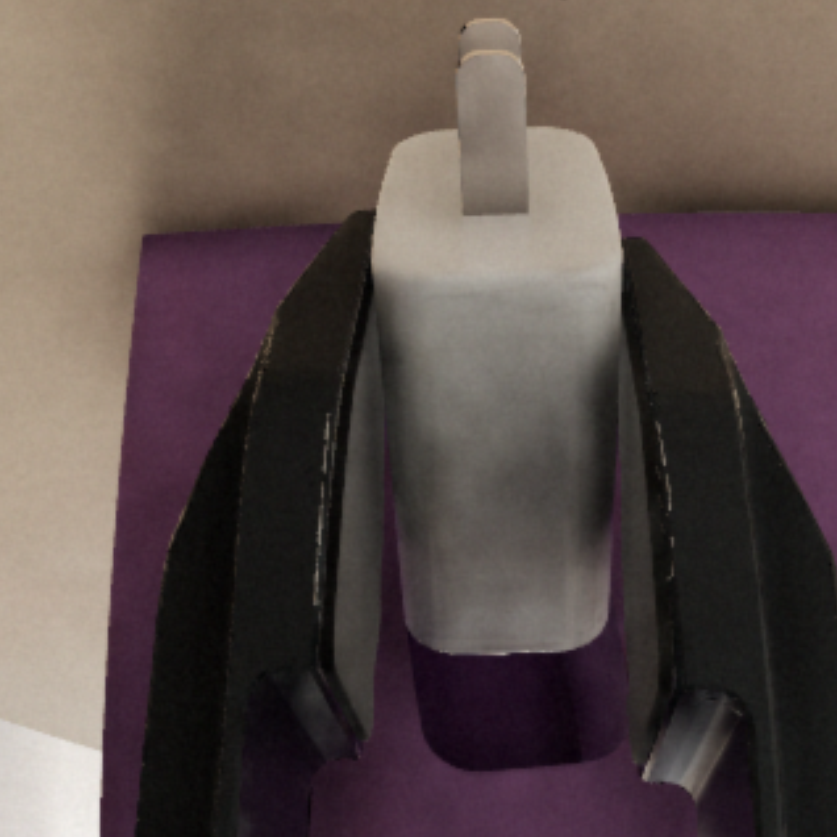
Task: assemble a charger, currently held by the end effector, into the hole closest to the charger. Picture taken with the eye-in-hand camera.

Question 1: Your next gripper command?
Tilt the charger's tail end 8 degrees right and 16 degrees towards the camera, pivoting on its leading end. Roll it 8 degrees counterclockwise, as seen from its tail end. Move the charger 2.2 mm right and 3.4 mm towards the camera. Then guide it straight in.
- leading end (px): (505, 540)
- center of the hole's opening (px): (511, 611)
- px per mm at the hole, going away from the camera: 6.7
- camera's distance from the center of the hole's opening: 14.7 cm
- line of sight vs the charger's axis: 51 degrees
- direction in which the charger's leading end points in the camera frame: [0.06, 0.82, 0.57]
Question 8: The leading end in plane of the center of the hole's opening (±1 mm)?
no
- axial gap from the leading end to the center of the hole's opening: 10.4 mm
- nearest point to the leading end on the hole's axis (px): (519, 566)
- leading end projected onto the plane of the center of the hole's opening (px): (498, 586)
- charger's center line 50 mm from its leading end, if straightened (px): (551, 217)
